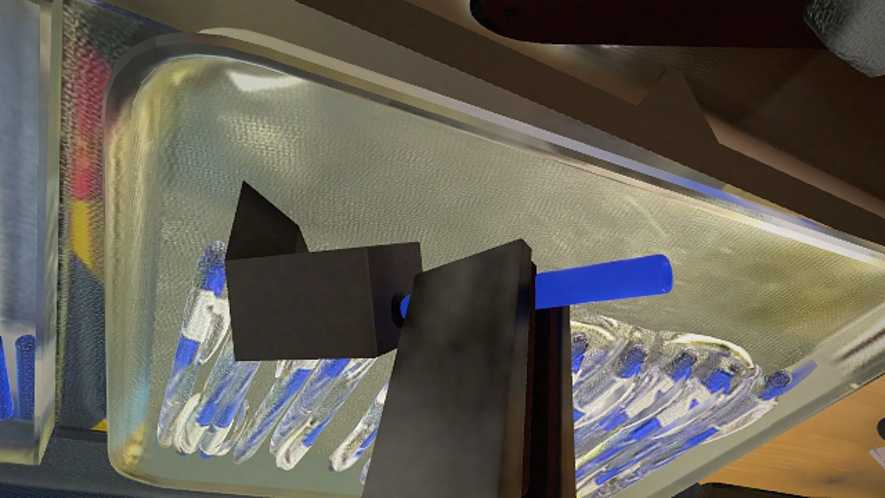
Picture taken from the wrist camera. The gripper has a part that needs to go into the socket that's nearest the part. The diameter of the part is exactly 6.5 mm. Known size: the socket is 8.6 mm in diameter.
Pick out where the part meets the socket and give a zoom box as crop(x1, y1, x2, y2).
crop(320, 230, 460, 370)
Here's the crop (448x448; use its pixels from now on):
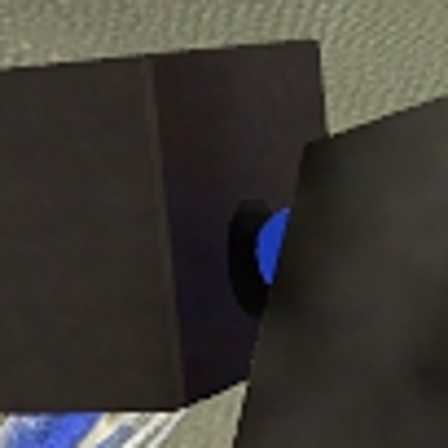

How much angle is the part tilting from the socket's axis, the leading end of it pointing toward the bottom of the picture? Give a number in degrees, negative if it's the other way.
+3

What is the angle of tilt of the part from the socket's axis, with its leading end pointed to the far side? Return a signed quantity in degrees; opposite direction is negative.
+16

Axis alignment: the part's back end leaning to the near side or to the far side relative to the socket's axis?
near side

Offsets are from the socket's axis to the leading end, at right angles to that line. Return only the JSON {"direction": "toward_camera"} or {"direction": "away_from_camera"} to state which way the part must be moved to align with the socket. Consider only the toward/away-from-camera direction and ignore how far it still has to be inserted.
{"direction": "away_from_camera"}

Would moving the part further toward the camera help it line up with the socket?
No

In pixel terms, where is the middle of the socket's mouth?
(255, 256)

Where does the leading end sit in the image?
(275, 255)

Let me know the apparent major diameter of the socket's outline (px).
124

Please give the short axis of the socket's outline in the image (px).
55

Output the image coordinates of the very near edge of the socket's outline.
(226, 258)

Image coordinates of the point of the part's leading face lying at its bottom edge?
(279, 298)

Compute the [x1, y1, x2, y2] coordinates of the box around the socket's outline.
[226, 194, 282, 318]

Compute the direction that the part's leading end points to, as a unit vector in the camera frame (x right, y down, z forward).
[-0.77, 0.16, 0.61]

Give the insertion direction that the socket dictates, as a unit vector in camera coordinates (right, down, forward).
[-0.92, 0.09, 0.38]

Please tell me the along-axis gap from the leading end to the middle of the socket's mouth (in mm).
4

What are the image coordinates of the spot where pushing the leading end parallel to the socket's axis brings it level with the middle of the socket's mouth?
(229, 257)

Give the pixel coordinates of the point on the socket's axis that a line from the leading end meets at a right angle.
(300, 254)
